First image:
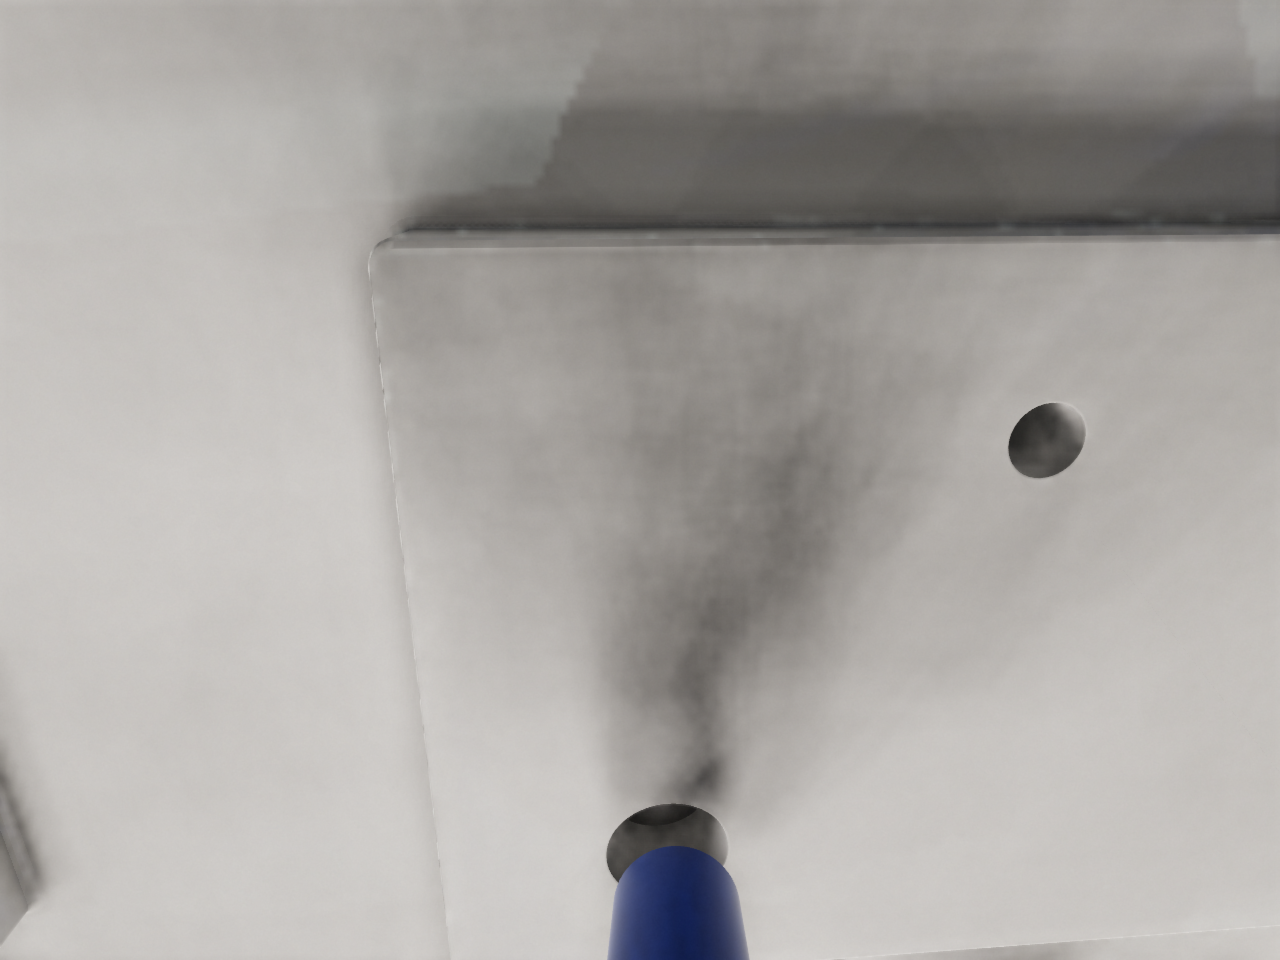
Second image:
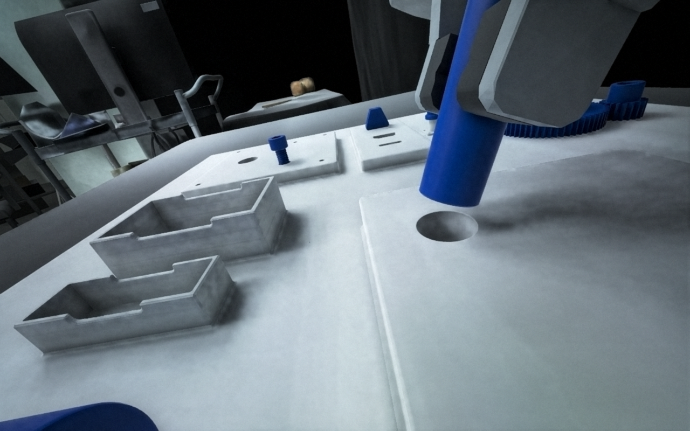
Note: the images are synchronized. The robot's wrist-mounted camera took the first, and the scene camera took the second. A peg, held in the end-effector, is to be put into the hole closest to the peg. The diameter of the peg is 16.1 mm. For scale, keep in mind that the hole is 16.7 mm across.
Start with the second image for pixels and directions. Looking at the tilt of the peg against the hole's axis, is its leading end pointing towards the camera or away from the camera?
Towards
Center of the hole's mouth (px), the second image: (445, 224)
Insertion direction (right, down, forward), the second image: [0.18, 0.86, 0.47]
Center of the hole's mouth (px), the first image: (667, 852)
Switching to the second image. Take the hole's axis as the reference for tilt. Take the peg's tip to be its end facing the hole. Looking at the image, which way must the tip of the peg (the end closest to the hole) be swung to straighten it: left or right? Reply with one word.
right
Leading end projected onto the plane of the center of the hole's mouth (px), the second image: (447, 224)
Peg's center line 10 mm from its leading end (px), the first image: (678, 955)
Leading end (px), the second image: (447, 197)
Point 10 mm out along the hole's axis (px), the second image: (446, 194)
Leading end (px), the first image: (676, 906)
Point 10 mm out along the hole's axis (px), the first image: (676, 915)
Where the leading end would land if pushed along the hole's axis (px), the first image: (668, 850)
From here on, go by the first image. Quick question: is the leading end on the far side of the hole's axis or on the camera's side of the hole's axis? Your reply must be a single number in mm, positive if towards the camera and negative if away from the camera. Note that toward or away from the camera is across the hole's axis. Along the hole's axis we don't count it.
0
